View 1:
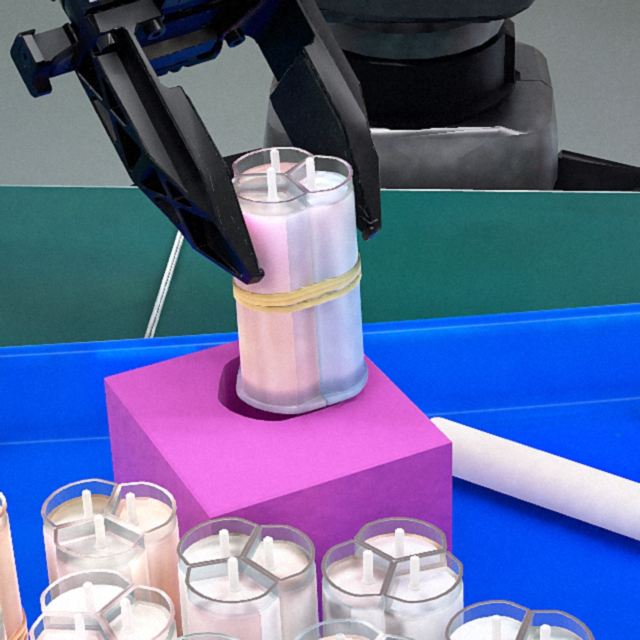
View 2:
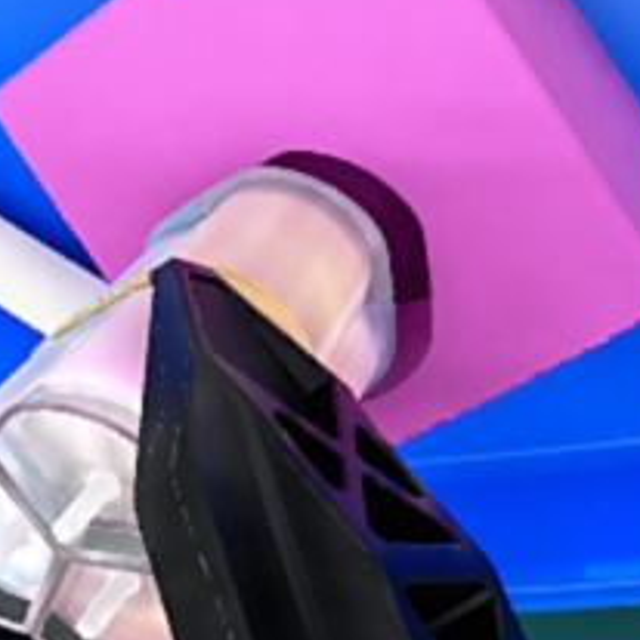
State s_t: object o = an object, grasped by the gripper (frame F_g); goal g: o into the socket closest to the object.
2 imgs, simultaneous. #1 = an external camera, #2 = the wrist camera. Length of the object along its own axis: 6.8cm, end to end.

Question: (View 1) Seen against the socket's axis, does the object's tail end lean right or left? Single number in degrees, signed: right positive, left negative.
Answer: -1.2
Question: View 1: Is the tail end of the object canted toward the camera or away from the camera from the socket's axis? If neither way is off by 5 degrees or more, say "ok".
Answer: ok
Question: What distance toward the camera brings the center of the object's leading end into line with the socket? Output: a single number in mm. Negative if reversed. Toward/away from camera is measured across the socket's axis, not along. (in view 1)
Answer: 1.0
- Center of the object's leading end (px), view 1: (299, 377)
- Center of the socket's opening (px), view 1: (282, 382)
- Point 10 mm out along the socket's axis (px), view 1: (280, 352)
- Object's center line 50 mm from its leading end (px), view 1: (289, 220)
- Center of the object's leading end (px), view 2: (272, 295)
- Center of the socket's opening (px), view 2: (305, 284)
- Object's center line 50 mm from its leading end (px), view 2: (123, 481)
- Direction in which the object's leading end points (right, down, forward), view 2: [0.30, -0.22, 0.93]
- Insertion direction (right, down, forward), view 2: [0.32, -0.20, 0.93]
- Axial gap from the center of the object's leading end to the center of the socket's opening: 0.8 mm
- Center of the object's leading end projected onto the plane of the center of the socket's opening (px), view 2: (273, 293)
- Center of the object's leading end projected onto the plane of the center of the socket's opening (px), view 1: (299, 379)
